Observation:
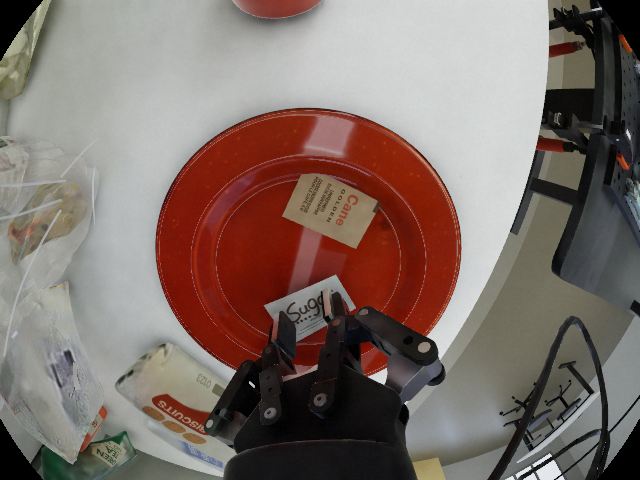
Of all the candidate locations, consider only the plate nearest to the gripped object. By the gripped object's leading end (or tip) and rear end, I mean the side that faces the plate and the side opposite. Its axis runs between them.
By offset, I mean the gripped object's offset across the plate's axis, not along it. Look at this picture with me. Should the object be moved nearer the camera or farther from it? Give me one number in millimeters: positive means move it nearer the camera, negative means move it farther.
+19.2 mm
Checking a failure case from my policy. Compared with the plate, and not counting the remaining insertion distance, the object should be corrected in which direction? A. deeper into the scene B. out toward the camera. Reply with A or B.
B
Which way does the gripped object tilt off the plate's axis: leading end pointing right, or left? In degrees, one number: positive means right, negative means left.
+5
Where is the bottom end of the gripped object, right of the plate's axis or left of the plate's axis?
right
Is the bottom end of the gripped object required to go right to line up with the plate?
no
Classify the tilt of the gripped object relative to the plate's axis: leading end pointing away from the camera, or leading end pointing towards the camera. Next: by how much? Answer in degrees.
away, 8°
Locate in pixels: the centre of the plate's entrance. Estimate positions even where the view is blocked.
[301, 286]
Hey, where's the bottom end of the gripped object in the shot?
[310, 309]
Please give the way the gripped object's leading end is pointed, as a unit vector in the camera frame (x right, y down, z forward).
[0.03, -0.23, 0.97]
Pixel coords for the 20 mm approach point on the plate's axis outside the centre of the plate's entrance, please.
[301, 301]
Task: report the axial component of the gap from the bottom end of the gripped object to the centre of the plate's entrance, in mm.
4.7 mm
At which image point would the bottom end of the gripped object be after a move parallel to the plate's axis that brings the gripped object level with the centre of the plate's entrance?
[310, 306]
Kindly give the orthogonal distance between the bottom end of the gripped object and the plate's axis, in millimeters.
20.3 mm
